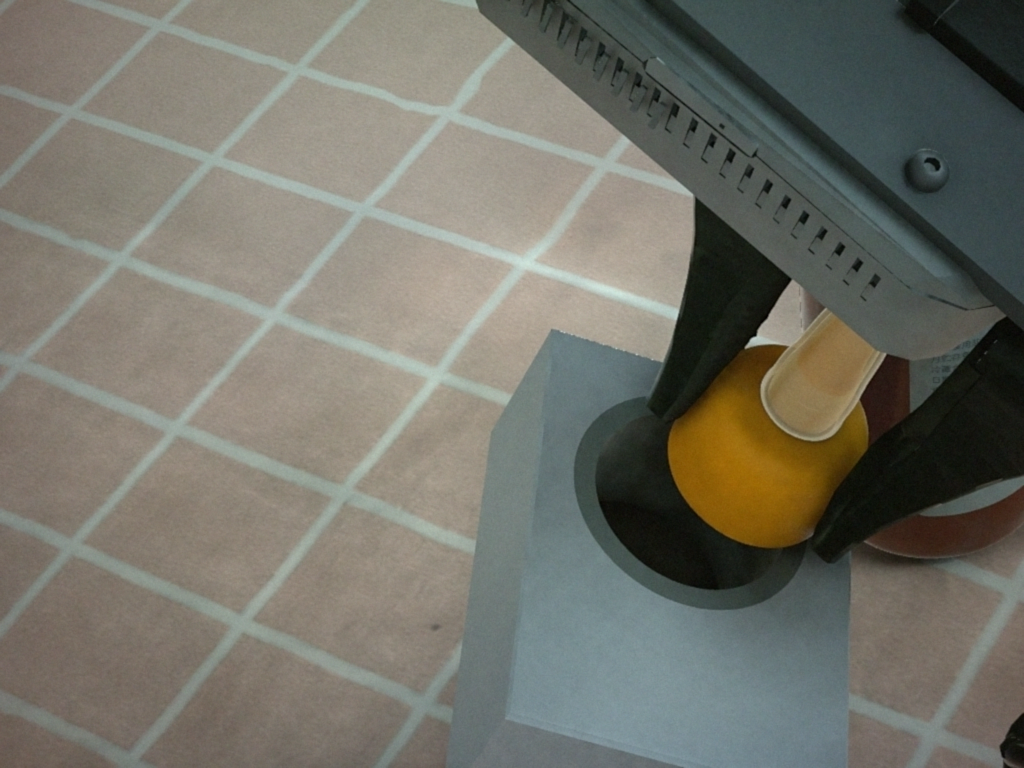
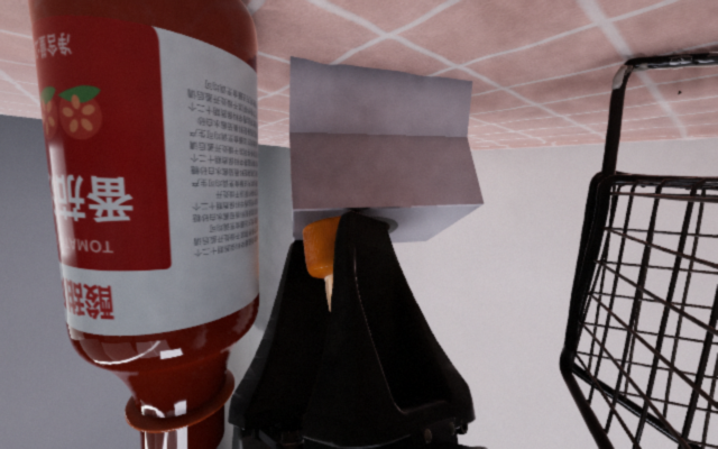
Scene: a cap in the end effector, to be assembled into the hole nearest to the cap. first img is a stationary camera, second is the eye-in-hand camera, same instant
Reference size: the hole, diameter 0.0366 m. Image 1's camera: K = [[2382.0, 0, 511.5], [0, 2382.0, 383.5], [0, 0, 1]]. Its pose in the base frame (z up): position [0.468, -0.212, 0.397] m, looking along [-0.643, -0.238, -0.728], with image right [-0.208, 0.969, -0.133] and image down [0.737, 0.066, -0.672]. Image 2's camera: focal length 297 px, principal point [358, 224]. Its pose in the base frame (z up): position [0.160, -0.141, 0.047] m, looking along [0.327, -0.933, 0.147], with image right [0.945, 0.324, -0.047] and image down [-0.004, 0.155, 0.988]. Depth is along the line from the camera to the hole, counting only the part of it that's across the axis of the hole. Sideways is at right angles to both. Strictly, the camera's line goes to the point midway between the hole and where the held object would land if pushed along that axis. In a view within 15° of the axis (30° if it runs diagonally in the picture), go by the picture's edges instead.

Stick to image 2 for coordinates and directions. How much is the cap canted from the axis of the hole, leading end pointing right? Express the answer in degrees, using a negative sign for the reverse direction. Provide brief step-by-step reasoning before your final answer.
Leading end at [338, 228]
10 mm back along its center line: [340, 249]
If it were straight, that would be at [340, 249]
The difference has a component of 0.5 px right
At about 2.24 px/mm, that's 0.5 / 2.24 = 0.2 mm
Its back end leans asin(0.2 / 10) = 1° that way, so its leading end points left
Answer: -1

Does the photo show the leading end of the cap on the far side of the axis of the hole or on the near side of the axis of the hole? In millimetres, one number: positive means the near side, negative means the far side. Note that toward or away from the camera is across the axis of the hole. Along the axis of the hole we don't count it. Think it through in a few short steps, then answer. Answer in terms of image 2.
Image 2: leading end at [338, 228], hole at [353, 231]
Image 1: leading end at [749, 471], hole at [692, 499]
Let g be the gap along the axis, d the offset away from image 2's camera, and s the offset to the right in image 2
s ≈ -7.1 mm
In image 2 it looks -2.3 mm out along the axis: 0.96 g + 0.28 d + 0.01 s = -2.3
In image 1 it looks 5.2 mm across the axis (right is positive): -0.81 d + 0.59 s = 5.2
Solving: g = 1.1 mm, d = -11.6 mm
Answer: +11.6
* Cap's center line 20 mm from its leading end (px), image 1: [797, 411]
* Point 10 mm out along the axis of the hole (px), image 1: [714, 469]
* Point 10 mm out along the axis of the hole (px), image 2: [355, 251]
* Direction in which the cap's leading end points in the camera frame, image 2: [-0.13, -0.94, 0.31]
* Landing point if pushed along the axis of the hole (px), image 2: [337, 225]
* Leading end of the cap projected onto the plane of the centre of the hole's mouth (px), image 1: [746, 474]
